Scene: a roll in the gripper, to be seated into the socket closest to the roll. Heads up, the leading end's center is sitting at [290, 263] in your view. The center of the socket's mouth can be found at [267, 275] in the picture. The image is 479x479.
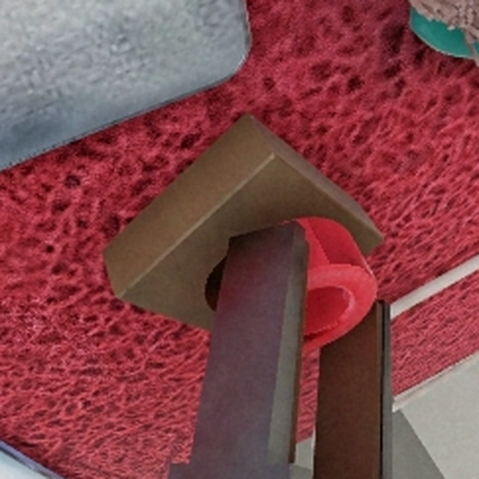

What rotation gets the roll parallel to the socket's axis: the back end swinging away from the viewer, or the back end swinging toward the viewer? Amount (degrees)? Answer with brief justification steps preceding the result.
If it were straight, the roll would be seen about 56° from end-on
It's seen about 53° from end-on
Its back end leans 56 - 53 = 3° toward the viewer, so its leading end points away from the viewer
Answer: 3° away
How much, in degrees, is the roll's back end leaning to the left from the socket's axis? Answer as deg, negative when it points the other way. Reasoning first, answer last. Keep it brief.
Leading end at [290, 263]
10 mm back along its center line: [305, 295]
If it were straight, that would be at [309, 295]
The difference has a component of 3.3 px to the left
At about 4.46 px/mm, that's 3.3 / 4.46 = 0.7 mm
Its back end leans asin(0.7 / 10) = 4° that way, so its leading end points to the right
Answer: 4
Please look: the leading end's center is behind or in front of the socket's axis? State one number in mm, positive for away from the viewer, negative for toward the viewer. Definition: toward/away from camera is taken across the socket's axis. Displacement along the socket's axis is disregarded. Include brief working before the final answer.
Leading end at [290, 263], socket at [267, 275]
Gap along the axis ≈ 1.5 mm
Pushed straight in, it lands at [287, 259]
Its miss has a component of 4.6 px toward the viewer
Scale that way ≈ 2.36 px/mm
Offset = 4.6 / 2.36 = 1.9 mm
Answer: -1.9
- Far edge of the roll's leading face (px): [307, 296]
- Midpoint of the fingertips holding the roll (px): [316, 278]
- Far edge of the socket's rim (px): [285, 304]
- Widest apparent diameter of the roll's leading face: 132 px
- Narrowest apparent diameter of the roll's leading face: 79 px
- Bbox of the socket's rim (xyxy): [204, 227, 326, 317]
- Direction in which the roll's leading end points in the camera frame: [-0.36, -0.61, 0.71]
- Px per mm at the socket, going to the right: 4.2
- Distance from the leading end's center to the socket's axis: 6.4 mm
